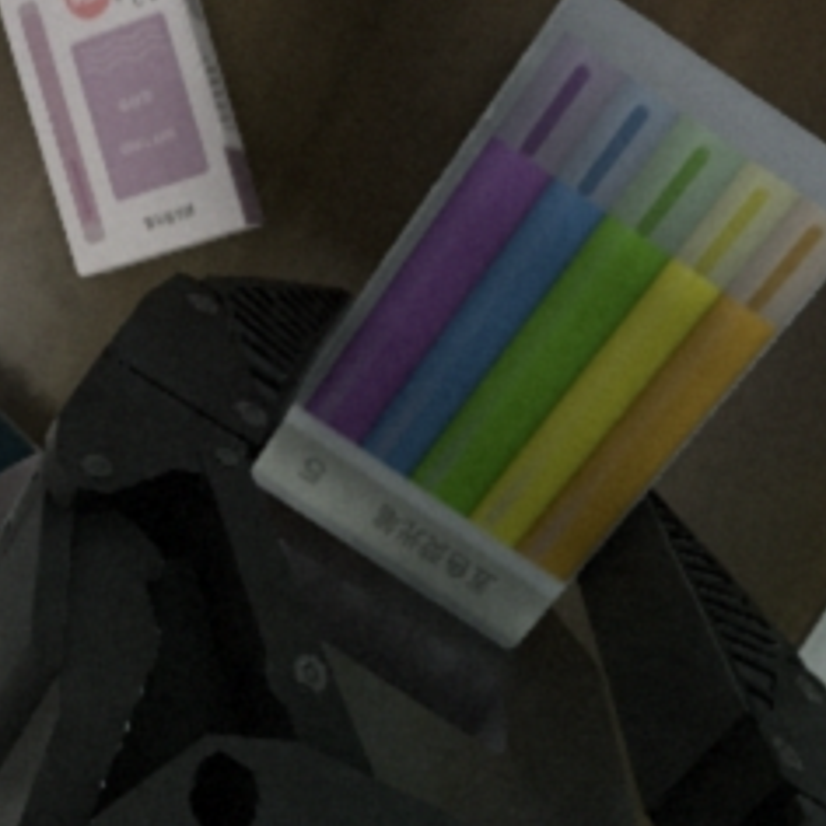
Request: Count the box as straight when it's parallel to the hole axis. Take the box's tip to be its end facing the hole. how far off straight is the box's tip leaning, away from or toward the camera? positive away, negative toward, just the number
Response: +2.8°
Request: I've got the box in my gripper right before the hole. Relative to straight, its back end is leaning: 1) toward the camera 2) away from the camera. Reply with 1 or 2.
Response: 1
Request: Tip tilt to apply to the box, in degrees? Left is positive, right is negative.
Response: -6.1°
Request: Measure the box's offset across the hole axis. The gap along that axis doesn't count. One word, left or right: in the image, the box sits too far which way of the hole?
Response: right
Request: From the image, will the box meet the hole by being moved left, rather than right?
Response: Yes
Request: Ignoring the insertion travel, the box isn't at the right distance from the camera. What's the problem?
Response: It's too far from the camera.
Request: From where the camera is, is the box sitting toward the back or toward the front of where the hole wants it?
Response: back
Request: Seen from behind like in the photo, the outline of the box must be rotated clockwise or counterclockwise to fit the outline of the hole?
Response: clockwise
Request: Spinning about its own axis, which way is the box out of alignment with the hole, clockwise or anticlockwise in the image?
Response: It's out anticlockwise.
